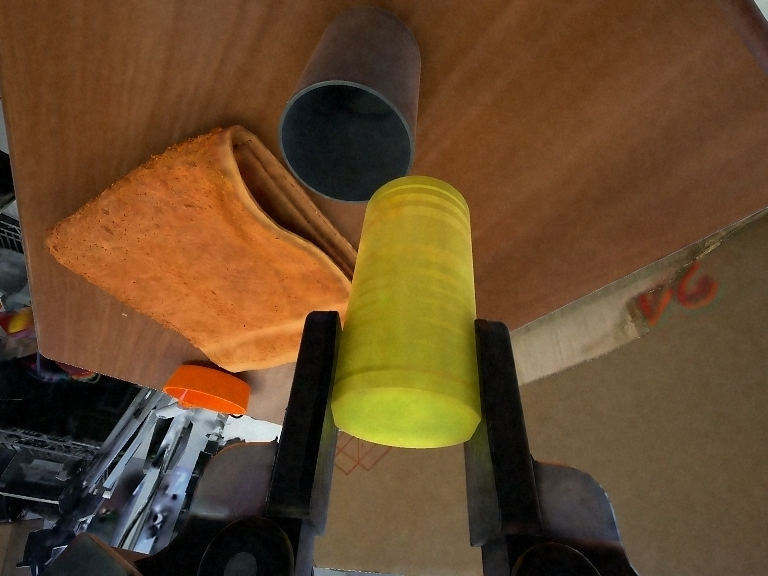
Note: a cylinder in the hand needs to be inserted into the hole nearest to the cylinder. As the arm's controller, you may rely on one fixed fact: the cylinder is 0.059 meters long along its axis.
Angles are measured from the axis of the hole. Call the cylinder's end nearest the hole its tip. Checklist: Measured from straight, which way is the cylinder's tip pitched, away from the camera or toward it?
The tip is pitched 1.8° away from the camera.
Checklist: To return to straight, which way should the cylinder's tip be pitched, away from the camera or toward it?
The tip should be pitched 1.8° toward the camera.
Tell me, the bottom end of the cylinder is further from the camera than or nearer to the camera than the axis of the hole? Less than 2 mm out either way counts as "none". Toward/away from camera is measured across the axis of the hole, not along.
none
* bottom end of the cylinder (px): (416, 219)
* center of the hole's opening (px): (346, 150)
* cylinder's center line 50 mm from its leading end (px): (406, 378)
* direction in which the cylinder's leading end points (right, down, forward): [0.10, -0.77, 0.63]
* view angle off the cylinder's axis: 40.4°
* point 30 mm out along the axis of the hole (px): (329, 213)
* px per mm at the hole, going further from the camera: 2.7
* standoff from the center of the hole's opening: 25 mm
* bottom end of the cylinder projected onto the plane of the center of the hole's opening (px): (420, 166)
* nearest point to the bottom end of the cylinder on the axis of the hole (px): (332, 202)
